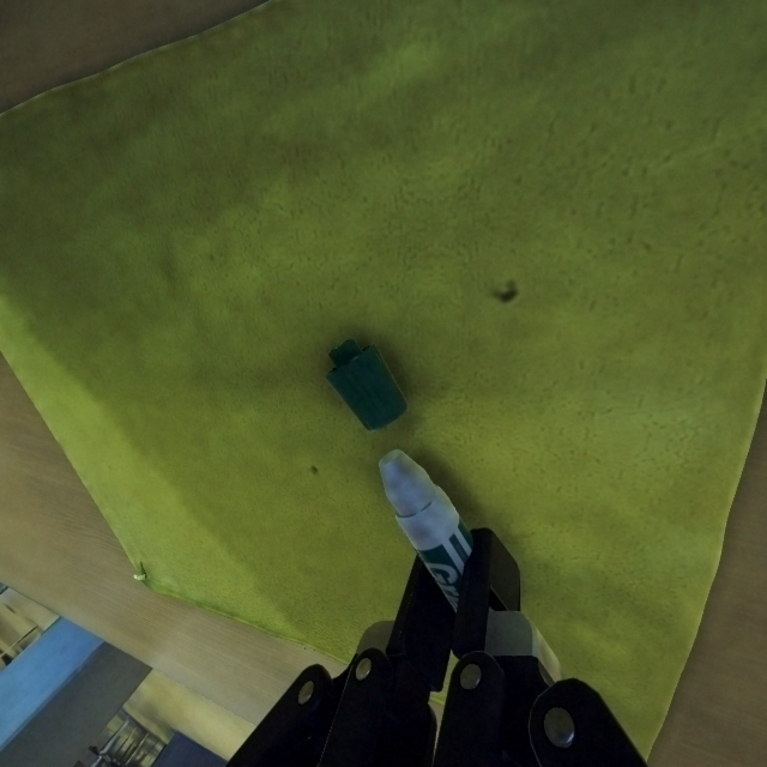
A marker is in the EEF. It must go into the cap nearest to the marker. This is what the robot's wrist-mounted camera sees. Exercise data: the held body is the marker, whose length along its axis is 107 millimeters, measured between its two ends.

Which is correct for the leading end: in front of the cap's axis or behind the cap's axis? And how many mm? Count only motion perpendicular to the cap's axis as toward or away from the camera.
8 mm in front
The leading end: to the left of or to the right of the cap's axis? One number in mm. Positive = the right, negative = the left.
-7
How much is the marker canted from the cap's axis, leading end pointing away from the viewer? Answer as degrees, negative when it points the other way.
2
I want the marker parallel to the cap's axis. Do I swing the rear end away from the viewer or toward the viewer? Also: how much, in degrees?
2° away
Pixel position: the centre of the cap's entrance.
[387, 416]
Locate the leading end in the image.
[389, 457]
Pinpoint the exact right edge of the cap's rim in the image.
[406, 404]
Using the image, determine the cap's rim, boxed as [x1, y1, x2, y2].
[369, 403, 406, 430]
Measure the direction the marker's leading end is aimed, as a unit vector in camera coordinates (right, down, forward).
[-0.52, -0.84, -0.13]
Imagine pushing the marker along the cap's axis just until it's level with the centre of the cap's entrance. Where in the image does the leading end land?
[374, 435]
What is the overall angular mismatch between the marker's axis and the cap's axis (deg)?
3
